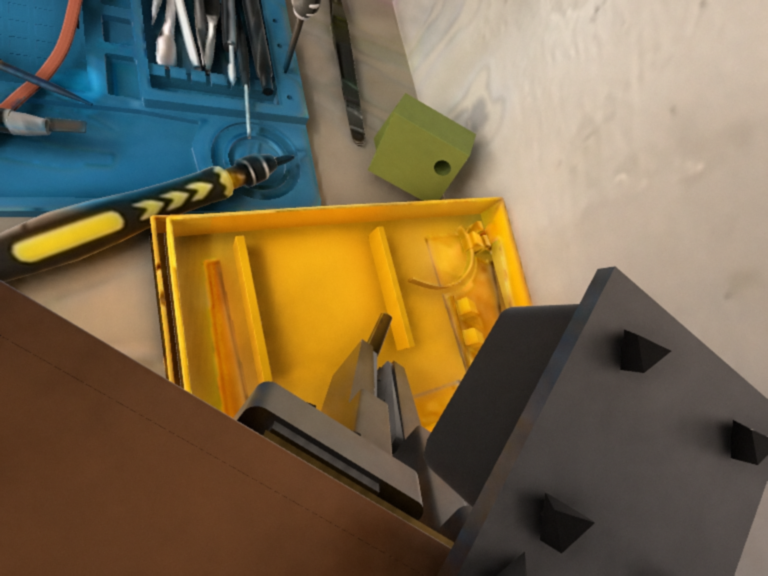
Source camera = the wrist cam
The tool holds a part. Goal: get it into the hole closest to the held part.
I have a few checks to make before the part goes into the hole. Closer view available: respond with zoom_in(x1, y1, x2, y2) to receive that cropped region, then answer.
zoom_in(230, 150, 530, 450)
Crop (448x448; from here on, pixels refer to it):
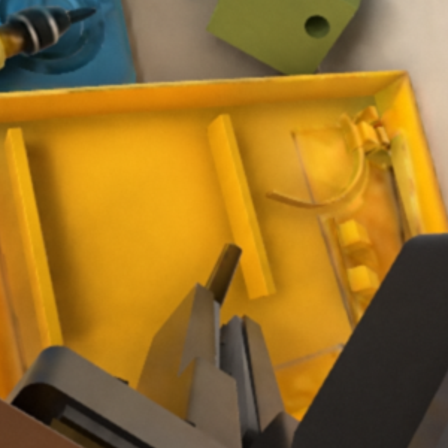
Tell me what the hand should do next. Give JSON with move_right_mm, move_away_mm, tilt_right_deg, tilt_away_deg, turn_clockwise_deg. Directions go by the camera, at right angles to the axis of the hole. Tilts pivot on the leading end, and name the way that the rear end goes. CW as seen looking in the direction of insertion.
{"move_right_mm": 0.4, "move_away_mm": -5.7, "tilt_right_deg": 2, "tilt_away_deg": -14, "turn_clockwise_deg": 0}
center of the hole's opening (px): (317, 26)
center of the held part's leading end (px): (234, 246)
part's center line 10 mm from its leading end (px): (218, 283)
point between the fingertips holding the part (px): (206, 333)
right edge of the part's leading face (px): (243, 250)
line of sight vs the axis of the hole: 33°
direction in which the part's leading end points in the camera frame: [0.37, -0.83, 0.42]
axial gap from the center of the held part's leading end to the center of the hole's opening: 90.5 mm
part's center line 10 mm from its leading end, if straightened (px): (221, 280)
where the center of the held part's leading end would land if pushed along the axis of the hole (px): (310, 40)
